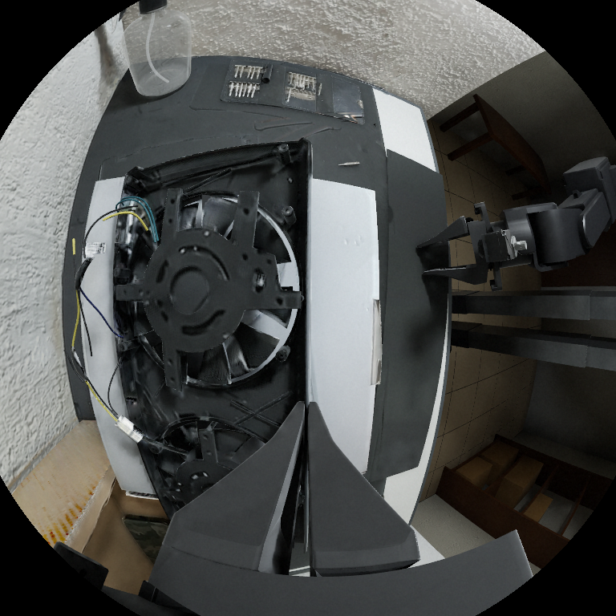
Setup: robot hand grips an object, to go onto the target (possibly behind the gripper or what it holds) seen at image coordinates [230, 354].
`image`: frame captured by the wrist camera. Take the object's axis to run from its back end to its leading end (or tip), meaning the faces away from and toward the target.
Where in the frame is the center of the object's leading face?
(208, 396)
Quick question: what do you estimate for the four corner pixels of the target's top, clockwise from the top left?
(95, 179), (378, 190), (369, 473), (121, 492)
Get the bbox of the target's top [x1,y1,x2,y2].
[95, 179, 378, 492]
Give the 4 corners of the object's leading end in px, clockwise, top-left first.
(138, 176), (312, 148), (308, 542), (177, 517)
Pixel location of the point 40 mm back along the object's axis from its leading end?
(165, 436)
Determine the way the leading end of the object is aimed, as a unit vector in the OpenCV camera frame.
[0.05, -0.06, 1.00]
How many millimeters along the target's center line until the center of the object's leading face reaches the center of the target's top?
Hard to tell from nearly end-on: roughly 22 to 37 mm. A side view would settle it.
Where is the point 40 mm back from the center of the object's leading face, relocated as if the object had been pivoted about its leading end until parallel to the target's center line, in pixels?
(198, 436)
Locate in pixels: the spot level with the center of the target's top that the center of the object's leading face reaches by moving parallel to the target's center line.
(211, 381)
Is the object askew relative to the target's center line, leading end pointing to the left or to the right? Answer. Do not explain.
Right
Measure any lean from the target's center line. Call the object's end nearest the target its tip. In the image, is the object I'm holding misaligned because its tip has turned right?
Yes
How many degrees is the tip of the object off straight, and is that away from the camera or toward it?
7°, toward the camera
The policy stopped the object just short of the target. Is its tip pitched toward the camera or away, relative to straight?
Its tip is pitched toward the camera.
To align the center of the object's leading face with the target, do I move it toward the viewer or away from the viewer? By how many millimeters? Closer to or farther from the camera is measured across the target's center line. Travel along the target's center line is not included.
Toward, 19.2 mm
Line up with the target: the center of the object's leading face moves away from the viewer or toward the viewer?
Toward
